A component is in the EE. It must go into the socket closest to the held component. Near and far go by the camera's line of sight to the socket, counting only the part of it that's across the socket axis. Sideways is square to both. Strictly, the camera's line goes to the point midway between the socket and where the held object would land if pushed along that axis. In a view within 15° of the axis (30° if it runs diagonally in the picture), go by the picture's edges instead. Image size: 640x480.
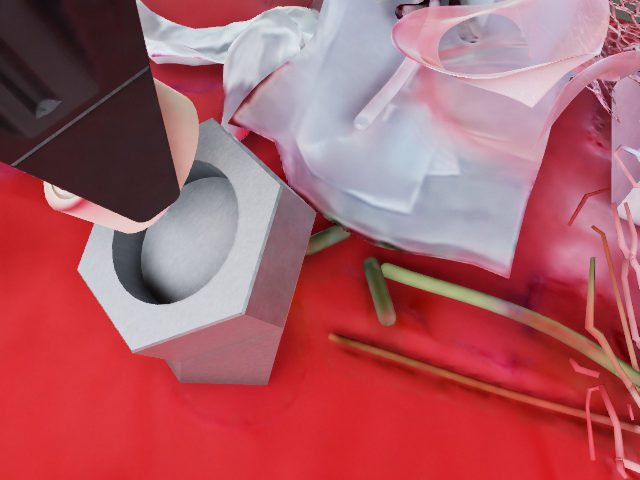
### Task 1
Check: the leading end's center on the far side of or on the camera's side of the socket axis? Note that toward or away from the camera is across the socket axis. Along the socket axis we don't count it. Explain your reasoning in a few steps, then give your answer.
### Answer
Leading end at (152, 163), socket at (172, 229)
Gap along the axis ≈ 6.5 mm
Pushed straight in, it lands at (168, 173)
Its miss has a component of 32.0 px away from the camera
Scale that way ≈ 2.99 px/mm
Offset = 32.0 / 2.99 = 10.7 mm
Answer: Far side
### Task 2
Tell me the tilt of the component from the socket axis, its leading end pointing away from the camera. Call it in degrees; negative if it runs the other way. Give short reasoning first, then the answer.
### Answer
If it were straight, the component would be seen about 47° from end-on
It's seen about 59° from end-on
Its back end leans 59 - 47 = 12° away from the camera, so its leading end points towards the camera
Answer: -12
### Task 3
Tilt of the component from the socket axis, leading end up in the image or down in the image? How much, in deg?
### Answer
7 degrees up
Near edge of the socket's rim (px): (226, 262)
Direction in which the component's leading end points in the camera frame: [0.61, 0.27, 0.75]
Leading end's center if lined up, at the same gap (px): (155, 221)
